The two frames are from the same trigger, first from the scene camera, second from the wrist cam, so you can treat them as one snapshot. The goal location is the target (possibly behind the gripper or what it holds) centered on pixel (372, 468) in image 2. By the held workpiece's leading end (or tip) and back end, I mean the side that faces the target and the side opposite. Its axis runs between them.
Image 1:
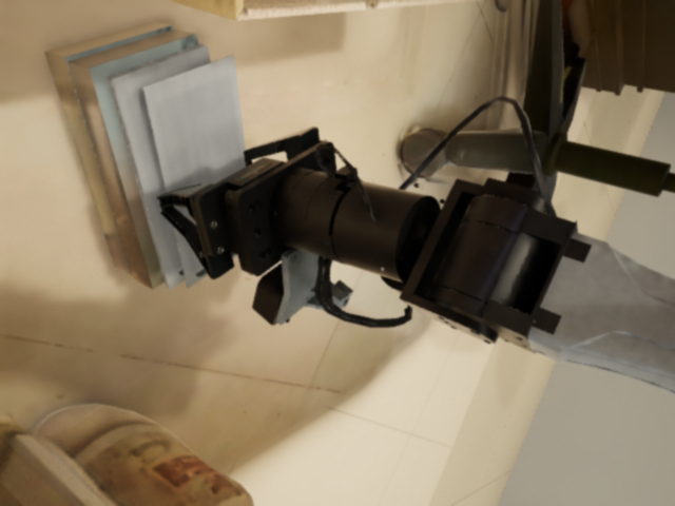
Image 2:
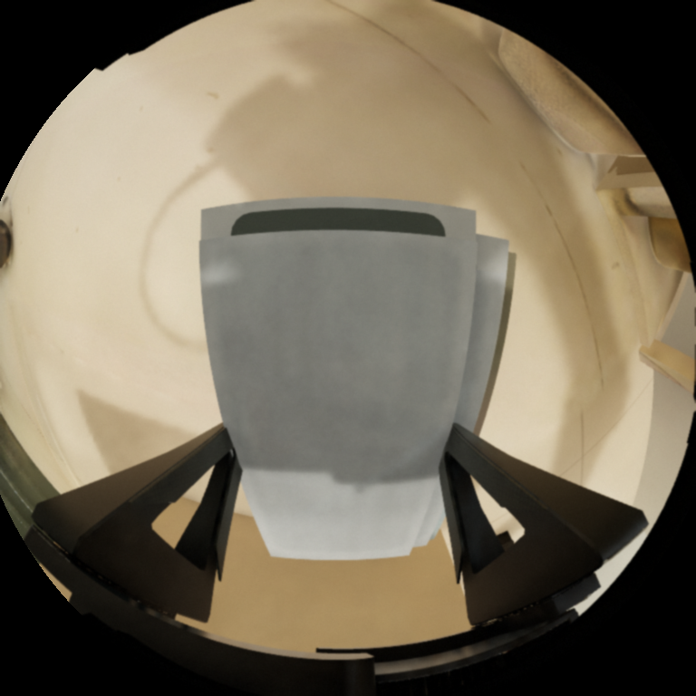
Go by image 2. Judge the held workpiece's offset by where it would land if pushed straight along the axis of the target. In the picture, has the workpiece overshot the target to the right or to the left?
It has overshot to the left.
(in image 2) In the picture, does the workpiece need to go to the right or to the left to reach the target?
It needs to go to the right.
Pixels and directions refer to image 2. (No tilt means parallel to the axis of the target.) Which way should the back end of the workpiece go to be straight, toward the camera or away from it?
Away from the camera, by 2°.
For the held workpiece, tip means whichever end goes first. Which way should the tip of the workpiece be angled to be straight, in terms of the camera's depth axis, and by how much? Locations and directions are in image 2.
Toward the camera, 2°
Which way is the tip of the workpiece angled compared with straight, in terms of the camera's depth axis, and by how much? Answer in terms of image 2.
Away from the camera, 2°
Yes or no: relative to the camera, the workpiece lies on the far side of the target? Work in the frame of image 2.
No
